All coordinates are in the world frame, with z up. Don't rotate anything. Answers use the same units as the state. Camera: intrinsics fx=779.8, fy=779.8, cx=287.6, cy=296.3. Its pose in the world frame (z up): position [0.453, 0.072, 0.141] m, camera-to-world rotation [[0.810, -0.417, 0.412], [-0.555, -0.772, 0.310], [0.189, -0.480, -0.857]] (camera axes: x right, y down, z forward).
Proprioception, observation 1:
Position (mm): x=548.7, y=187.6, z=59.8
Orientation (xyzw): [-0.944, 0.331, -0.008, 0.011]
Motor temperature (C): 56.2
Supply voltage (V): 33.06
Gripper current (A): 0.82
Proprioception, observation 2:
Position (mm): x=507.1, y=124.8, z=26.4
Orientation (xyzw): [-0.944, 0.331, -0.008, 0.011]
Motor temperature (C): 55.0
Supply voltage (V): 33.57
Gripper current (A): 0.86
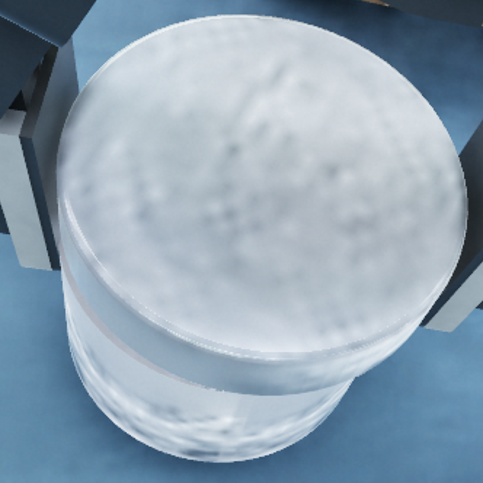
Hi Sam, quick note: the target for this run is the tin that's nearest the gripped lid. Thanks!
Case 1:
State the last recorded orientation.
[-0.944, 0.331, -0.008, 0.011]

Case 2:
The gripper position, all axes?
x=507.1, y=124.8, z=26.4

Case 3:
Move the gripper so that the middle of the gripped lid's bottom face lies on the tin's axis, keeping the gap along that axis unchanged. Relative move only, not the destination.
x=-1.7, y=1.6, z=0.0

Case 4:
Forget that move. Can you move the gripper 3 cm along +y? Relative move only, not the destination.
x=0.0, y=30.0, z=0.0
